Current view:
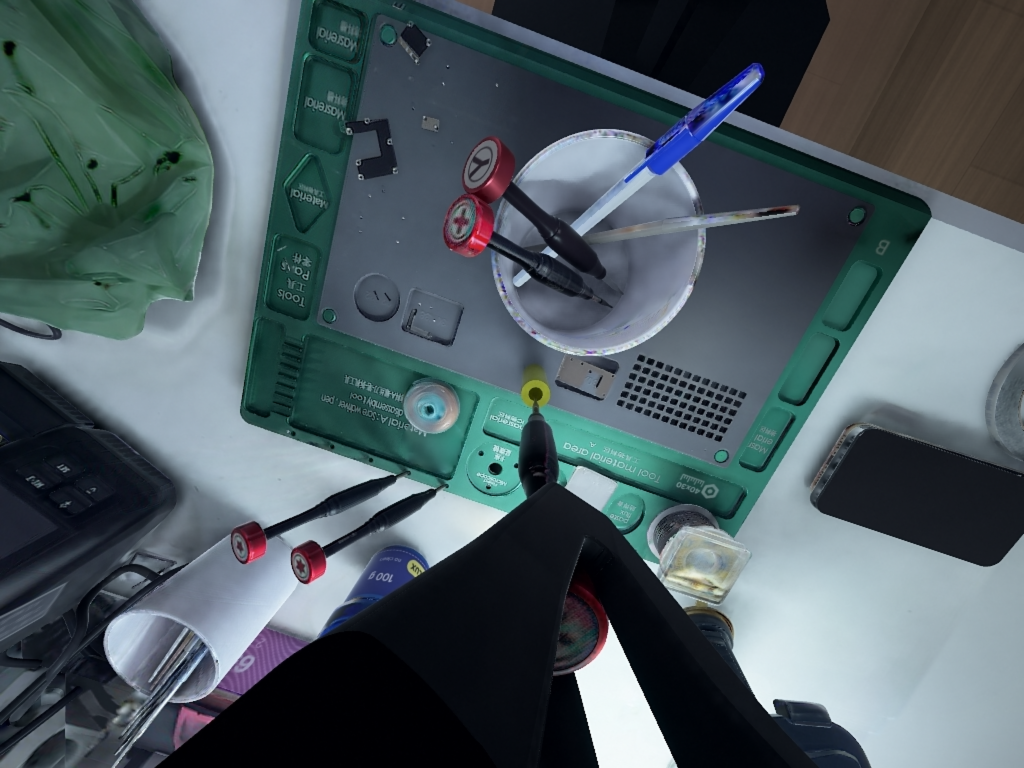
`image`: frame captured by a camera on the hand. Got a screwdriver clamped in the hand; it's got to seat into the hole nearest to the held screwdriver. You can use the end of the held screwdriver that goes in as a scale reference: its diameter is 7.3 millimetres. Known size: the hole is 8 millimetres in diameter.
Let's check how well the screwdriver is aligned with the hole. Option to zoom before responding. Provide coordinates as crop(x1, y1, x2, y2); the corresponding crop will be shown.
crop(490, 340, 590, 440)
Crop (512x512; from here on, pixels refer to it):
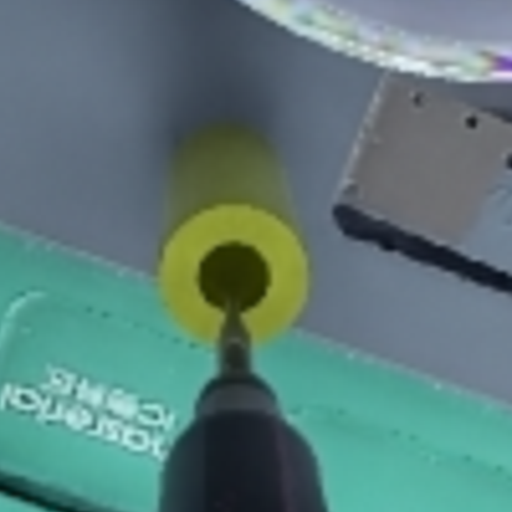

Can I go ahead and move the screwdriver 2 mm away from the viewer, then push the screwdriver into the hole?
No. That move goes the wrong way. Move the screwdriver 2 mm toward the viewer. Then push it straight in.

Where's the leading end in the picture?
x=232, y=301

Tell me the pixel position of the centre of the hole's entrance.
x=233, y=277

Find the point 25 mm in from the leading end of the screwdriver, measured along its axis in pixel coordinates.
x=235, y=373

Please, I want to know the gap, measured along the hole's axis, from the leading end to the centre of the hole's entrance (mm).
3

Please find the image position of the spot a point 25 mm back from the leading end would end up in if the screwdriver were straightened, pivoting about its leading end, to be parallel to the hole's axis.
x=237, y=376

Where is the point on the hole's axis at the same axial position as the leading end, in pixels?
x=234, y=285

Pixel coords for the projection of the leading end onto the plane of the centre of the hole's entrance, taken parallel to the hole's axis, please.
x=231, y=293
